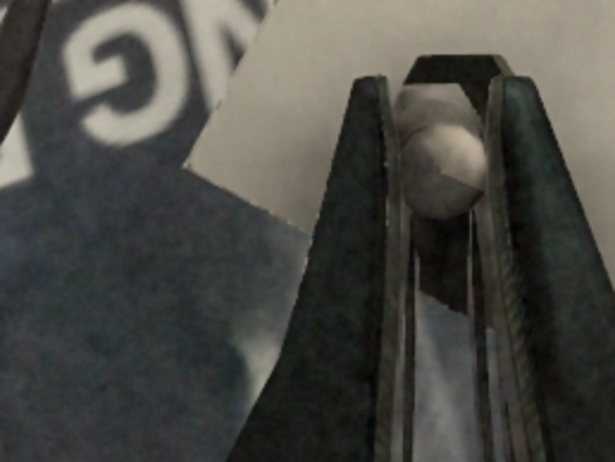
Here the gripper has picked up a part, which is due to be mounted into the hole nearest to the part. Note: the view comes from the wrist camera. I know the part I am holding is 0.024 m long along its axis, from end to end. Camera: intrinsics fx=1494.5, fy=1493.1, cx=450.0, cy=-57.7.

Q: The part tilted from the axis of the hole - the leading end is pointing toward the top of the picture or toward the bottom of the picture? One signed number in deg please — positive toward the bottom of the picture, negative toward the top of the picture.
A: -5

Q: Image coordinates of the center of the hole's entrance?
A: (463, 125)

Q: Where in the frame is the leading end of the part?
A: (430, 131)

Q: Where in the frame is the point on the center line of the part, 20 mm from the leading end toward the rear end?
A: (441, 166)

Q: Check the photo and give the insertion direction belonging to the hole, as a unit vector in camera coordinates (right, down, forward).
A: [-0.06, 0.06, 1.00]

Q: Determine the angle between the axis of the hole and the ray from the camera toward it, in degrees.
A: 5 deg

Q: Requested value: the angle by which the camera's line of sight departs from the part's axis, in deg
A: 10 deg

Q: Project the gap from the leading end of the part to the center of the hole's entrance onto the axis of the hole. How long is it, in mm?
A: Can't tell exactly when looking along the axis: about 0 to 5 mm. A look from the side would help.

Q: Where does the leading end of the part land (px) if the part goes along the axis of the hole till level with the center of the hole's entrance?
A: (430, 131)

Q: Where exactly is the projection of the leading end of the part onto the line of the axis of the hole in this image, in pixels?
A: (463, 125)

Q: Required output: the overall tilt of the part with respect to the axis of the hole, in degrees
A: 5 deg
